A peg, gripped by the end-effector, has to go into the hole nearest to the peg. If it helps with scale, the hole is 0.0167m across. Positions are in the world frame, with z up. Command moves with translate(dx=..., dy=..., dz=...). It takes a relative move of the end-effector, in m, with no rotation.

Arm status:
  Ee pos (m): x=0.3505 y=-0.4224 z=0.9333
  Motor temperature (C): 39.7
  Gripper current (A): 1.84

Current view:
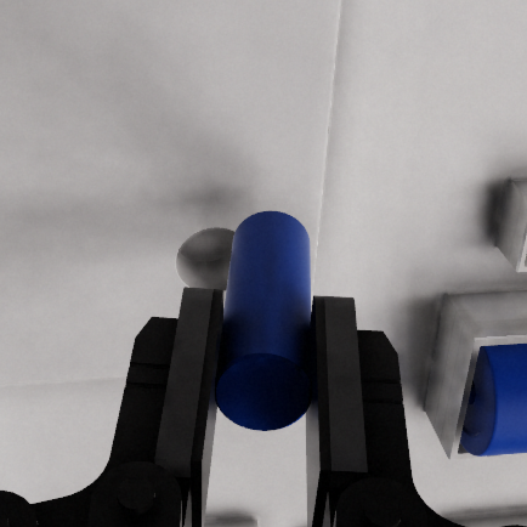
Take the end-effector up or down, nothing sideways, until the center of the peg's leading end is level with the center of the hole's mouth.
translate(dx=0.0000, dy=0.0000, dz=-0.0119)
